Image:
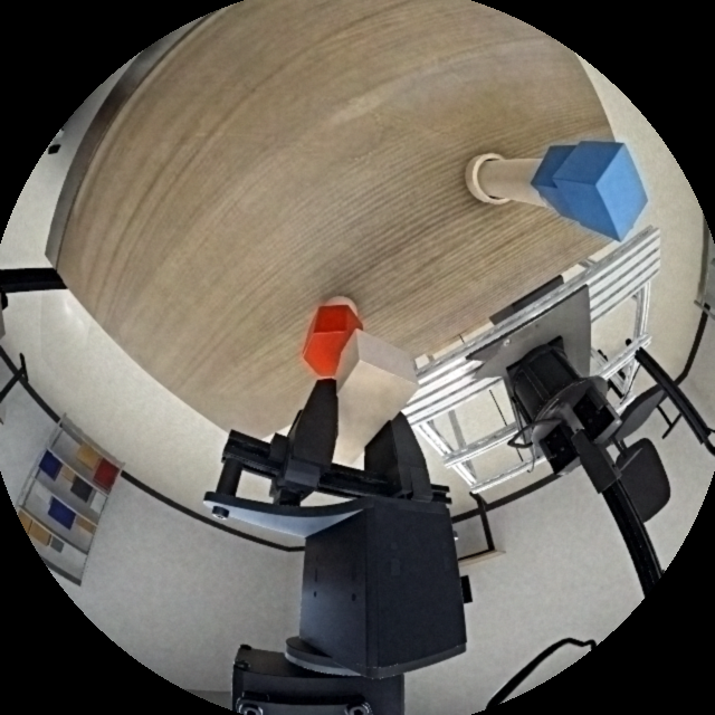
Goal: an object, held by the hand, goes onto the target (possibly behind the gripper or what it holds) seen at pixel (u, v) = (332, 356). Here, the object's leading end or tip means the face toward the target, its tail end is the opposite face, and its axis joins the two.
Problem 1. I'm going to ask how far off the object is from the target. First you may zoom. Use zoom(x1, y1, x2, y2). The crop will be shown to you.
zoom(280, 270, 510, 500)
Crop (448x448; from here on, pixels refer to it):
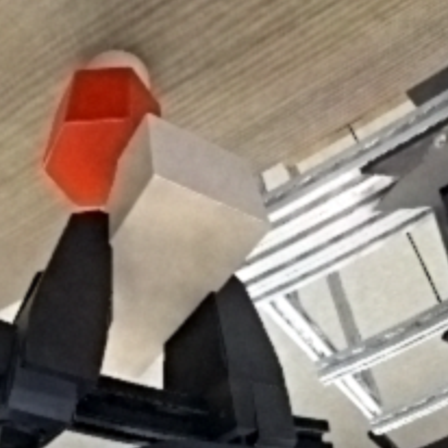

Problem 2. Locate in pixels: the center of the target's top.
(101, 167)

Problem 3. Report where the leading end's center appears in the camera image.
(139, 224)

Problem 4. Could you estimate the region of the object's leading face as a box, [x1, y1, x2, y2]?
[48, 110, 246, 307]

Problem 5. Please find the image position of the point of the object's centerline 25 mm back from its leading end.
(142, 288)

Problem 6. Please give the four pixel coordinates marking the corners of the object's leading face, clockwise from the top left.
(146, 110), (246, 158), (134, 307), (48, 278)

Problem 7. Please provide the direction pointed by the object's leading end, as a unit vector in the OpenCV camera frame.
[-0.05, -0.54, 0.84]

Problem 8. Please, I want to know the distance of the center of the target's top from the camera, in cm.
17.8 cm

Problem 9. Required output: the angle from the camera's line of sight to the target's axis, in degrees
37.2°

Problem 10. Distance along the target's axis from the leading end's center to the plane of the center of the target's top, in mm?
39.9 mm

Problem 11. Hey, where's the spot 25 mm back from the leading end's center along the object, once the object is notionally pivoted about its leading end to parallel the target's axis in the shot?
(140, 294)

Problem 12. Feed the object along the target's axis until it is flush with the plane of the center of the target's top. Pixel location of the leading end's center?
(138, 143)

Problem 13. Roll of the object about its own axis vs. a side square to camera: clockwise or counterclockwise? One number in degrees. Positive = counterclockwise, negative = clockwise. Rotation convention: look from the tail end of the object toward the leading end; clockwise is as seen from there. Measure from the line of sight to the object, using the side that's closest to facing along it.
-30.2

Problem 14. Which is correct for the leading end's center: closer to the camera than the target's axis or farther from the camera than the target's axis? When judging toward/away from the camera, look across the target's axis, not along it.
closer

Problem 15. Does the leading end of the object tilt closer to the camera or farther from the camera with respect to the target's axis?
farther

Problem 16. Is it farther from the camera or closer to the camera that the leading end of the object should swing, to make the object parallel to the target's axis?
closer
